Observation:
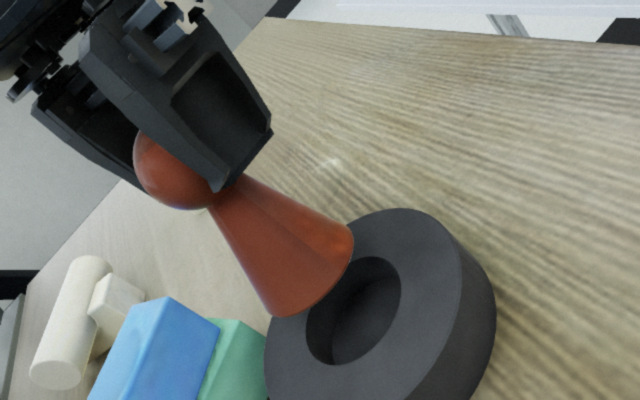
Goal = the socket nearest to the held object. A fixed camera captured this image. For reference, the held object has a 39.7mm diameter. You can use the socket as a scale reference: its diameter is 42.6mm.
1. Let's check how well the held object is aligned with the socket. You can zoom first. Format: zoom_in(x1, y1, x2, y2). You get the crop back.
zoom_in(200, 150, 450, 400)
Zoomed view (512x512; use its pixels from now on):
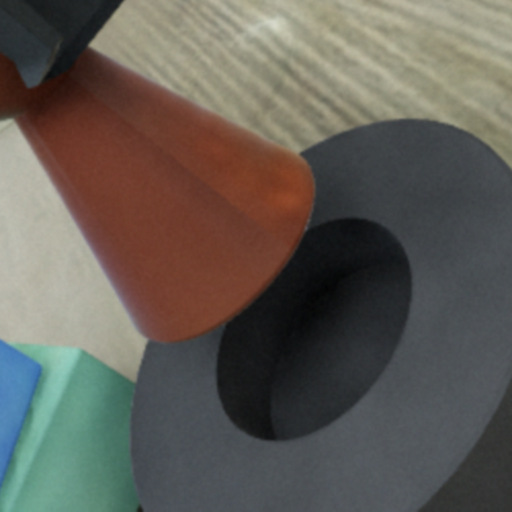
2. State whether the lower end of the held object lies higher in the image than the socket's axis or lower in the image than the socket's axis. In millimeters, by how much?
1.5 mm higher
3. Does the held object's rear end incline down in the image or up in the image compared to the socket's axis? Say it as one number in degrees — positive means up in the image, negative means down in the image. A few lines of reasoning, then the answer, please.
Leading end at [224, 246]
30 mm back along its center line: [102, 131]
If it were straight, that would be at [97, 147]
The difference has a component of 15.8 px up in the image
At about 6.47 px/mm, that's 15.8 / 6.47 = 2.4 mm
Its rear end leans asin(2.4 / 30) = 5° that way, so its leading end points down in the image
Answer: +5
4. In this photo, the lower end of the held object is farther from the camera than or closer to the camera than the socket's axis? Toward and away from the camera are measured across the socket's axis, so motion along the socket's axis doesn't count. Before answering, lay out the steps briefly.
Leading end at [224, 246], socket at [309, 323]
Gap along the axis ≈ 20.5 mm
Pushed straight in, it lands at [300, 305]
Its miss has a component of 17.9 px farther from the camera
Scale that way ≈ 3.67 px/mm
Offset = 17.9 / 3.67 = 4.9 mm
Answer: farther
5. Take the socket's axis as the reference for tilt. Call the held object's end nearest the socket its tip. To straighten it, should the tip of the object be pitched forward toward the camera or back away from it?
The tip should be pitched back away from the camera.
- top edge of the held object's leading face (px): [301, 158]
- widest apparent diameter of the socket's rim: 248 px
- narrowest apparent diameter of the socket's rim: 161 px
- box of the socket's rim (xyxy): [216, 218, 411, 441]
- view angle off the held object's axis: 61 degrees
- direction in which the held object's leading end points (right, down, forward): [0.63, 0.66, 0.42]
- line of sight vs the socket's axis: 50 degrees
